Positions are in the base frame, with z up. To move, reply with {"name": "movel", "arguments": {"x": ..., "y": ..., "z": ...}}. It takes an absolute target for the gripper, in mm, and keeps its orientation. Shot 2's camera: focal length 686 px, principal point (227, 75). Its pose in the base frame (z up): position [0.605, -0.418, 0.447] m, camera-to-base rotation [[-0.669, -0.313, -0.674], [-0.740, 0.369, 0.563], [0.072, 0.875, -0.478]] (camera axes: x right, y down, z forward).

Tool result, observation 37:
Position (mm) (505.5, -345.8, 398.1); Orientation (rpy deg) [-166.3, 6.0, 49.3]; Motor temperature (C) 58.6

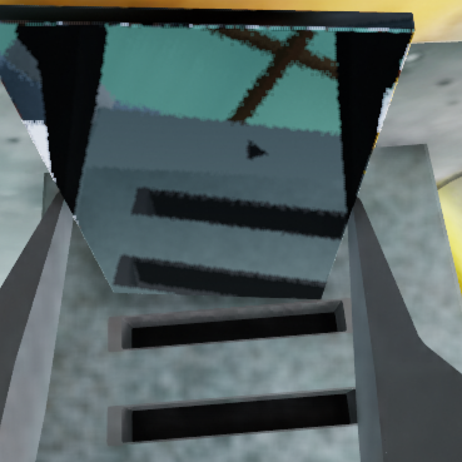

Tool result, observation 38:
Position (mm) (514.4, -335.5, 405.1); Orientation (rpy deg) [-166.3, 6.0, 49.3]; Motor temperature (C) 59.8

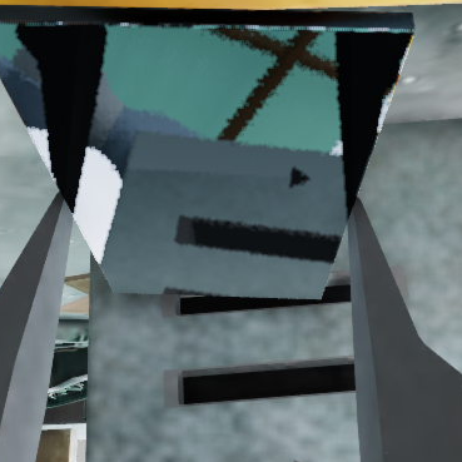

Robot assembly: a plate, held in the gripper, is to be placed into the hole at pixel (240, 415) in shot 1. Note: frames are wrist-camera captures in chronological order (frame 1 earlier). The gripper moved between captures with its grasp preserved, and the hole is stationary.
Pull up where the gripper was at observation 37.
(505.5, -345.8, 398.1)
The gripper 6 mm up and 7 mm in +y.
{"name": "movel", "arguments": {"x": 514.4, "y": -328.5, "z": 411.1}}
